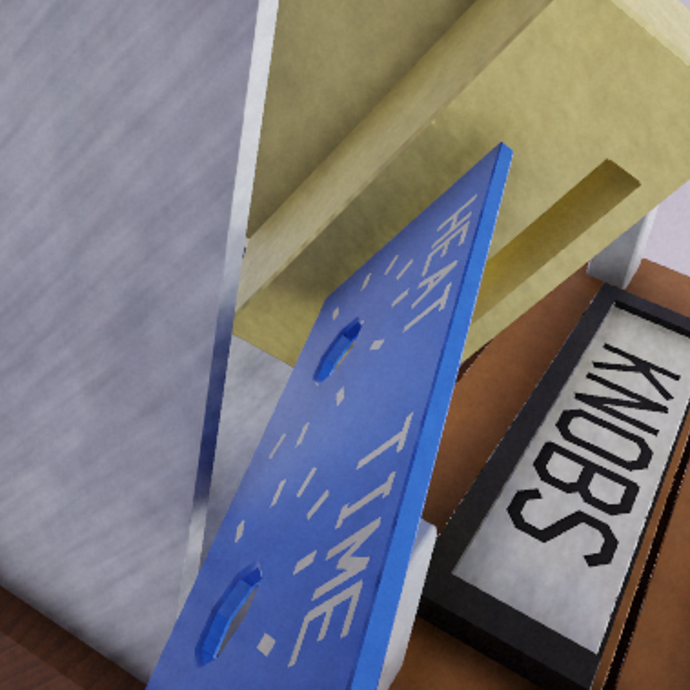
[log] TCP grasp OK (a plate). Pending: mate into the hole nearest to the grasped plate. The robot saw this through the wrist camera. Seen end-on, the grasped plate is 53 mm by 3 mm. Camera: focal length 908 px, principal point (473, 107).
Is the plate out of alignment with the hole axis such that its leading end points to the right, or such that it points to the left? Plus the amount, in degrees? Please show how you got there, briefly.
Leading end at (413, 229)
50 mm back along its center line: (328, 454)
If it were straight, that would be at (387, 469)
The difference has a component of 59.8 px to the left
At about 7.35 px/mm, that's 59.8 / 7.35 = 8.1 mm
Its rear end leans asin(8.1 / 50) = 9° that way, so its leading end points to the right
So: right, 9°
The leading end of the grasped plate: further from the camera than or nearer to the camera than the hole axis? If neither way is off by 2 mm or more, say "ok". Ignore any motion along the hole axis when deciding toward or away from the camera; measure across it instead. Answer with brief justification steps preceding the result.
Leading end at (413, 229), hole at (515, 263)
Gap along the axis ≈ 3.2 mm
Pushed straight in, it lands at (414, 218)
Its miss has a component of 42.1 px nearer to the camera
Scale that way ≈ 4.04 px/mm
Offset = 42.1 / 4.04 = 10.4 mm
So: nearer
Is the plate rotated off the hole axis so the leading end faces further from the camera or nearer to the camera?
further
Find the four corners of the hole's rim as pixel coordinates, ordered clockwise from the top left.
(402, 334), (607, 157), (642, 183), (436, 354)
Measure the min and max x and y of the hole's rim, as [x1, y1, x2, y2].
[402, 157, 642, 354]
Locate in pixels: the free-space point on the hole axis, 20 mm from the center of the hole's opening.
(518, 342)
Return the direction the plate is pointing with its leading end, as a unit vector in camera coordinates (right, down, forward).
[0.17, -0.50, 0.85]
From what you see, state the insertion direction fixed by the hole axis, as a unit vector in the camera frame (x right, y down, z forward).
[0.01, -0.54, 0.84]
